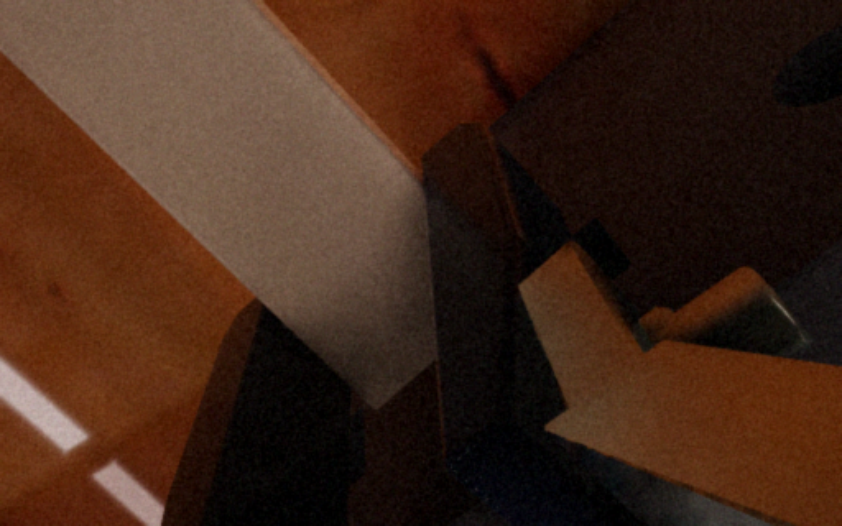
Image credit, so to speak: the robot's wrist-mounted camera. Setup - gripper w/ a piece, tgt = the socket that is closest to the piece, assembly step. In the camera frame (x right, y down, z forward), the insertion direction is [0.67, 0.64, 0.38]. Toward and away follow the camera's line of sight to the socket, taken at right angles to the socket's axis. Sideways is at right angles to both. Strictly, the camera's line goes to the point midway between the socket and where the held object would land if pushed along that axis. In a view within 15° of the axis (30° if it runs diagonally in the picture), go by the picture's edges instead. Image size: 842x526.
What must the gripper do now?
Tilt the piece's tail end 3° down in the image and 10° closer to the camera, pivoting on its leading end. Twist it 6° clockwise, as seen from its tail end. Move the piece 12.9 mm up in the image. Then push it straight in.

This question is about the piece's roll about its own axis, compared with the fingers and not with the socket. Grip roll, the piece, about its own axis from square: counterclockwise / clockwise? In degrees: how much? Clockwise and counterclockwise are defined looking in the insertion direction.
6° counterclockwise

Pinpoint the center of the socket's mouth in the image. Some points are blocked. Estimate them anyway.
(540, 296)

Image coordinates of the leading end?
(441, 332)

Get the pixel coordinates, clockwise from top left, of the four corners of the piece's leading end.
(377, 368), (501, 259), (518, 289), (375, 413)

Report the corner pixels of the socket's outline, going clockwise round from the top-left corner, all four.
(465, 322), (595, 216), (632, 264), (481, 382)

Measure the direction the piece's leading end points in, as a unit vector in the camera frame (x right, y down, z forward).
[0.67, 0.71, 0.22]

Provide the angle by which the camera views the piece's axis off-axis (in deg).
72

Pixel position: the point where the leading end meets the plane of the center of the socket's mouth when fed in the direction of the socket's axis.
(477, 364)

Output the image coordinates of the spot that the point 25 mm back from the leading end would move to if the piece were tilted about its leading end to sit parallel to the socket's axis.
(305, 208)
